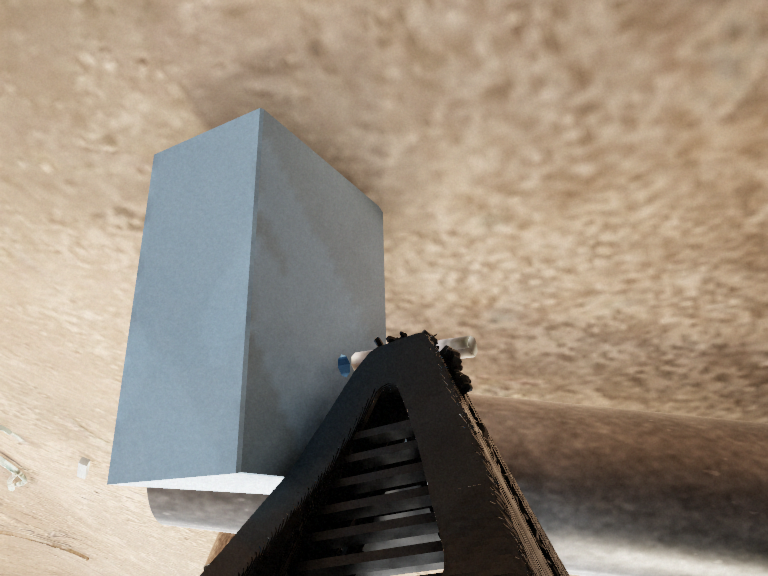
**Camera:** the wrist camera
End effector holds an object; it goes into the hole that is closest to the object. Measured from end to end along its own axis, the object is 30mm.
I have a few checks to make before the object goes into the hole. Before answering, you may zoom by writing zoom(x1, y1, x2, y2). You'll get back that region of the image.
zoom(290, 320, 390, 420)
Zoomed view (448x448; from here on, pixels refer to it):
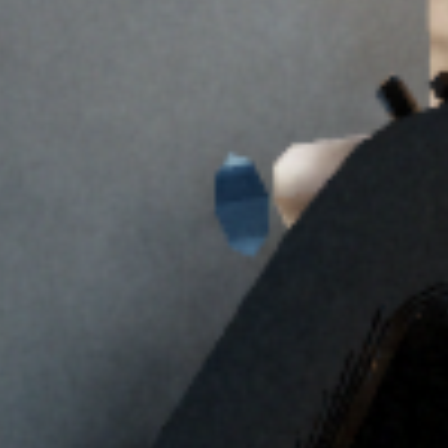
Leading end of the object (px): [294, 190]
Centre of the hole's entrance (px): [242, 204]
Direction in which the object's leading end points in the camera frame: [-0.85, 0.18, 0.50]
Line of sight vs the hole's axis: 58 deg
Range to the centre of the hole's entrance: 14.3 cm
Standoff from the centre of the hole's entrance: 3.3 mm
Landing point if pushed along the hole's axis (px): [240, 199]
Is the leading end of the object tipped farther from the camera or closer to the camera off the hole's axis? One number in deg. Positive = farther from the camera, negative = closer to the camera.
3
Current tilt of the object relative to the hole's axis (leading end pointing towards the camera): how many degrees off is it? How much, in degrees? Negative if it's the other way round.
-3
